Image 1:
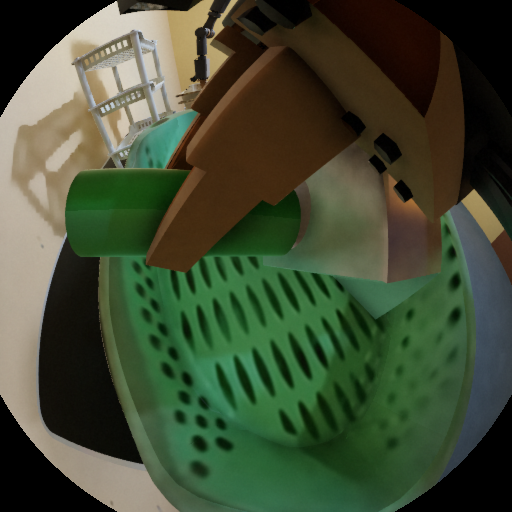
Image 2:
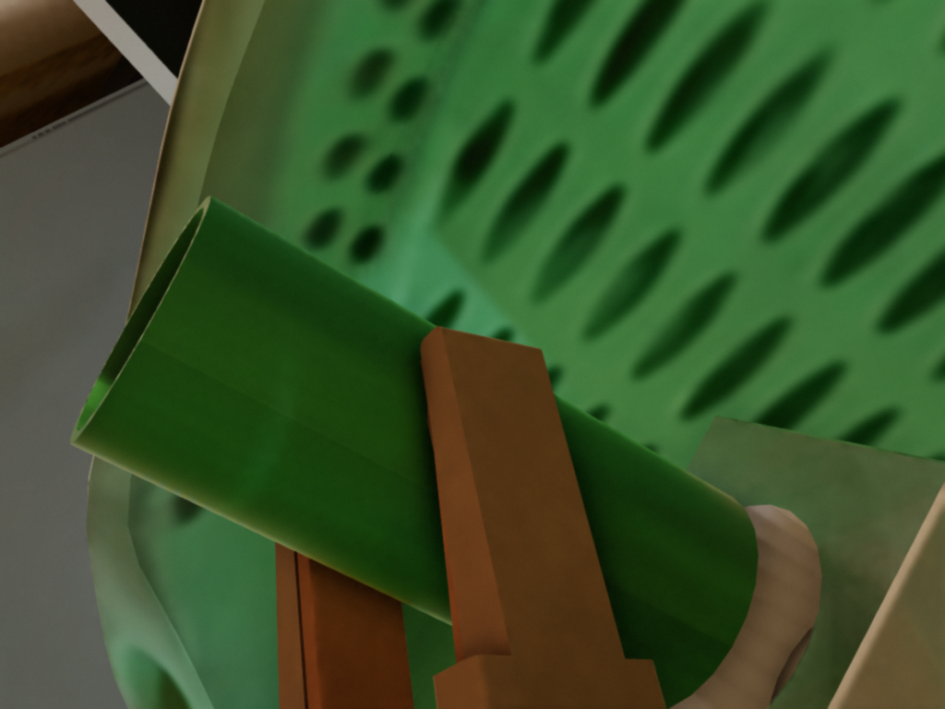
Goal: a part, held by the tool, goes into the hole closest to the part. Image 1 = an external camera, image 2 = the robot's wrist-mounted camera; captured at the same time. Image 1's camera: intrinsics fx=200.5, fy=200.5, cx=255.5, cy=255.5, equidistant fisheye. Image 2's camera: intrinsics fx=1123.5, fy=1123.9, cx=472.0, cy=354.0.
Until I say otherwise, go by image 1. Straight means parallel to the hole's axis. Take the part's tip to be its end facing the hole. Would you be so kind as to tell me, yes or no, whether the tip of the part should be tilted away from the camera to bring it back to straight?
No
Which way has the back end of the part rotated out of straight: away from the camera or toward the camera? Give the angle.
Toward the camera, 3°
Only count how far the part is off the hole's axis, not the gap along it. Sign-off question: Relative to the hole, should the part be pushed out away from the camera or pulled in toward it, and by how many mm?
Out away from the camera, 1.4 mm
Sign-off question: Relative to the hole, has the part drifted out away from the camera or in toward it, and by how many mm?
In toward the camera, 1.4 mm
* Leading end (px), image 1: (278, 219)
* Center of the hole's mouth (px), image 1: (288, 211)
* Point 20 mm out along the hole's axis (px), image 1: (243, 206)
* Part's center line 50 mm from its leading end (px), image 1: (150, 212)
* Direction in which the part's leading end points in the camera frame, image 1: [0.91, 0.00, 0.41]
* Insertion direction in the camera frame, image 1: [0.93, 0.00, 0.36]
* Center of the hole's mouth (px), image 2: (719, 620)
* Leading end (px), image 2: (673, 598)
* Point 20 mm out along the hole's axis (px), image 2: (601, 548)
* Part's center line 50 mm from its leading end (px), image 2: (344, 425)
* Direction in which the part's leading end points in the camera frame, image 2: [0.82, 0.47, 0.33]
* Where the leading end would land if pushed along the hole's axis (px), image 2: (699, 614)
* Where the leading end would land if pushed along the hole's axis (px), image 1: (288, 220)
